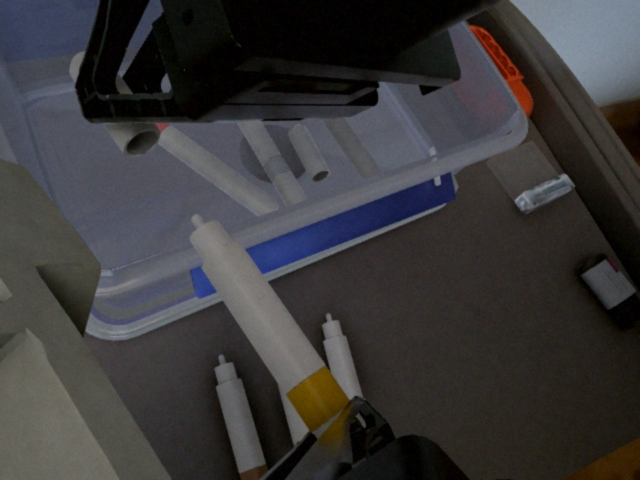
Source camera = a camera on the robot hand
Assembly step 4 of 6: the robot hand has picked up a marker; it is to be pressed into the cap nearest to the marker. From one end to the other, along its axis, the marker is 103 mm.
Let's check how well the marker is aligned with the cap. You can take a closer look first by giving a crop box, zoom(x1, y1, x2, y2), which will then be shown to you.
zoom(40, 90, 290, 340)
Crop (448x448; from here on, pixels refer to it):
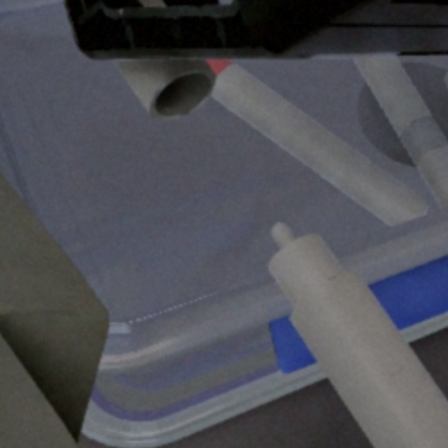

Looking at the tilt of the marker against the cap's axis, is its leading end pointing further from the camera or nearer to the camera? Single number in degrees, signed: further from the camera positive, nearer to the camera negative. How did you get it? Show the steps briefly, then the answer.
If it were straight, the marker would be seen about 67° from end-on
It's seen about 66° from end-on
Its rear end leans 67 - 66 = 1° nearer to the camera, so its leading end points further from the camera
=> 1

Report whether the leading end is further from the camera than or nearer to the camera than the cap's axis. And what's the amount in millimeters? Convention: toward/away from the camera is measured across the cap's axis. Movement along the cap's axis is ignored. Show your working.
Leading end at (275, 224), cap at (183, 94)
Gap along the axis ≈ 31.8 mm
Pushed straight in, it lands at (179, 88)
Its miss has a component of 6.7 px nearer to the camera
Scale that way ≈ 3.07 px/mm
Offset = 6.7 / 3.07 = 2.2 mm
=> nearer, 2.2 mm
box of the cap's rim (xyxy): [154, 73, 210, 115]
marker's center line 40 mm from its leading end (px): (404, 415)
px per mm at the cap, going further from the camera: 3.0
